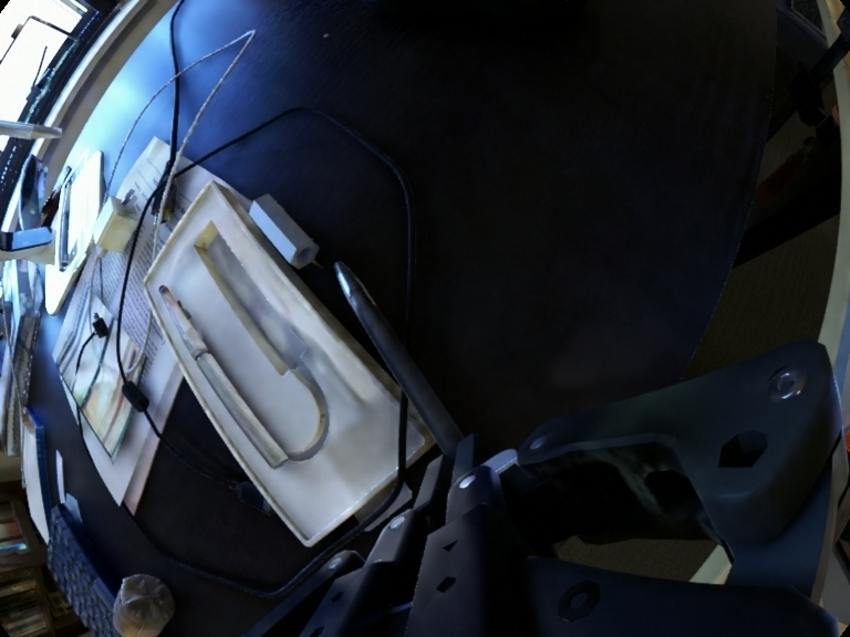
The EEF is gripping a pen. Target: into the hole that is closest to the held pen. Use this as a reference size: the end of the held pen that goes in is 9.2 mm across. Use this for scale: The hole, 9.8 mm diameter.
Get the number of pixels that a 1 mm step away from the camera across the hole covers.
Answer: 1.2

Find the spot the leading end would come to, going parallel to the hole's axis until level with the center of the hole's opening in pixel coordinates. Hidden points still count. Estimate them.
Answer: [318, 243]

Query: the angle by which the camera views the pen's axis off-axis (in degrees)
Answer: 51°

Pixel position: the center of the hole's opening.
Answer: [305, 255]

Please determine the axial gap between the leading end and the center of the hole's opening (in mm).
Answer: 16.0 mm

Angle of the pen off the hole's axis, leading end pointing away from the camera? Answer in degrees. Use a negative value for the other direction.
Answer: 9

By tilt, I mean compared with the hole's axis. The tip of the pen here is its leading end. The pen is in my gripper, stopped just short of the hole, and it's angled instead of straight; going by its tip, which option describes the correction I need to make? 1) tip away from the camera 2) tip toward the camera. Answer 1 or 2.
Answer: 2

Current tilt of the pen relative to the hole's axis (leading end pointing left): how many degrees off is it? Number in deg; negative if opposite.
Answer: -10

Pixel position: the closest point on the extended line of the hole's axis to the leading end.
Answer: [324, 276]

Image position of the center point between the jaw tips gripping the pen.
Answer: [471, 469]

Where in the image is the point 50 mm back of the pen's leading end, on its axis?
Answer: [391, 349]

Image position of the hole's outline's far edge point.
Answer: [309, 259]

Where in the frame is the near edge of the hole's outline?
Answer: [300, 251]

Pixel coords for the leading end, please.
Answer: [338, 264]

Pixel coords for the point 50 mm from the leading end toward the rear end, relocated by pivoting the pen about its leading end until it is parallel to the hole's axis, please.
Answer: [412, 340]
